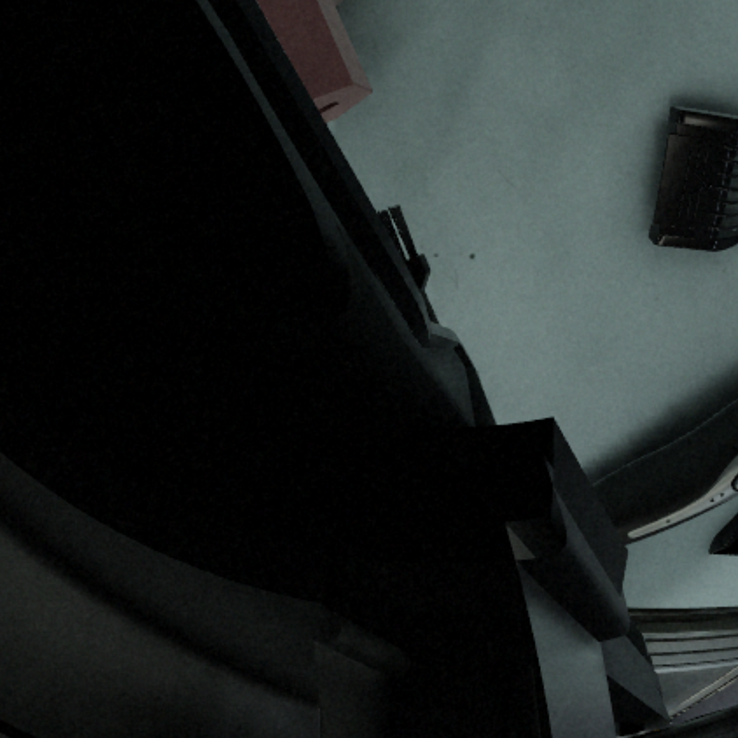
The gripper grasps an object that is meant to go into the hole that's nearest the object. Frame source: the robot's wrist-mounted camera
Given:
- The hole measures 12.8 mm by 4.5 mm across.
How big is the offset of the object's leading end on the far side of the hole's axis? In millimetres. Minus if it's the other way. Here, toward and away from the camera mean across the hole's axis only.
-8.8
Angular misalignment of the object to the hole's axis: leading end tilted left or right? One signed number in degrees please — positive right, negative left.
2
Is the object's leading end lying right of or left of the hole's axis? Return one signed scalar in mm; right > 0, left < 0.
3.8
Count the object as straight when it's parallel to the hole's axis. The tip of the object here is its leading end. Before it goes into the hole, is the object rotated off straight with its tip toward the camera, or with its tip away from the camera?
It's rotated with its tip away from the camera.
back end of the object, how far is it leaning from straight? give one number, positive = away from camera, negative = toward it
-5°
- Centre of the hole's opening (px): (315, 114)
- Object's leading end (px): (375, 212)
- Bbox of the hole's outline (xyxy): [290, 101, 340, 126]
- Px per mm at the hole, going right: 4.1
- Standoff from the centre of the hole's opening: 28.4 mm
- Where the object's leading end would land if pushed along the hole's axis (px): (326, 99)
